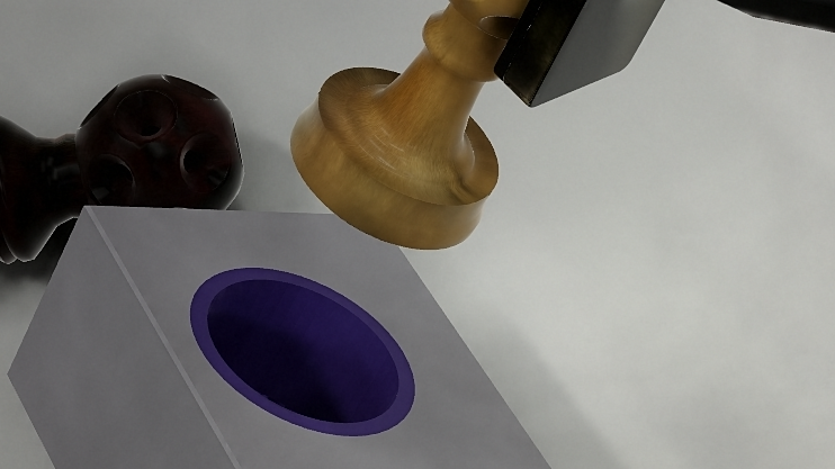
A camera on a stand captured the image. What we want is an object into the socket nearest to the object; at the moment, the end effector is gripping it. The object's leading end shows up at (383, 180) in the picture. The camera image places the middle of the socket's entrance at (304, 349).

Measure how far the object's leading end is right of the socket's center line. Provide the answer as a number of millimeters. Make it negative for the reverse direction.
-1.9
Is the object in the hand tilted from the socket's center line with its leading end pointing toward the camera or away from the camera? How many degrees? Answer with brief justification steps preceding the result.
If it were straight, the object would be seen about 61° from end-on
It's seen about 56° from end-on
Its rear end leans 61 - 56 = 5° toward the camera, so its leading end points away from the camera
So: Away, 5°
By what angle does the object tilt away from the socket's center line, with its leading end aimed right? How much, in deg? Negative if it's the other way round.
-1
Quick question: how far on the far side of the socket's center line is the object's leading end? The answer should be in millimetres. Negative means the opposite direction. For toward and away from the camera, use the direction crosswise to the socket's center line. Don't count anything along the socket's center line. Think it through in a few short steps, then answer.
Leading end at (383, 180), socket at (304, 349)
Gap along the axis ≈ 35.8 mm
Pushed straight in, it lands at (286, 356)
Its miss has a component of 15.1 px toward the camera
Scale that way ≈ 3.66 px/mm
Offset = 15.1 / 3.66 = 4.1 mm
So: -4.1
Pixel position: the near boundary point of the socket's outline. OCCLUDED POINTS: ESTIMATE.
(275, 403)
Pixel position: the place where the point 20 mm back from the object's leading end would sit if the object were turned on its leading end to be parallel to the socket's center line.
(442, 72)
